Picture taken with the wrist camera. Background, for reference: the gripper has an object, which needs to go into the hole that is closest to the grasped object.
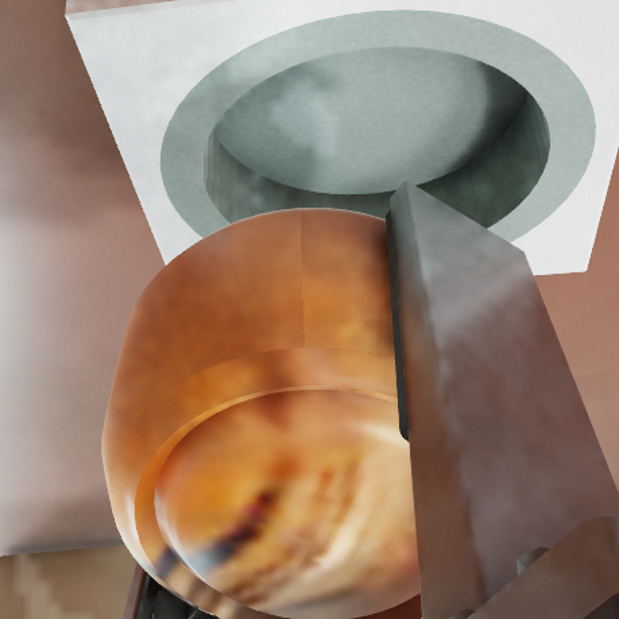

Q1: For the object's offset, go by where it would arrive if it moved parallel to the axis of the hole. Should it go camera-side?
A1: Yes.
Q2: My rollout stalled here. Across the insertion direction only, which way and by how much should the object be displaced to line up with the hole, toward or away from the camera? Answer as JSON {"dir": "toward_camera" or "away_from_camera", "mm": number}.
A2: {"dir": "toward_camera", "mm": 3.8}
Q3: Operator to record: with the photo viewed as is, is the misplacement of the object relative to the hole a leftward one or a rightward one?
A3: Leftward
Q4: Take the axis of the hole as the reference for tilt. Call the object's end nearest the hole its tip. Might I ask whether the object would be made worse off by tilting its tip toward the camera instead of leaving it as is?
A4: No
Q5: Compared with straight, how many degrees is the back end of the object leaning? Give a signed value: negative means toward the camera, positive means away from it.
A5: -23°
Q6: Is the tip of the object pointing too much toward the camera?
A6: No
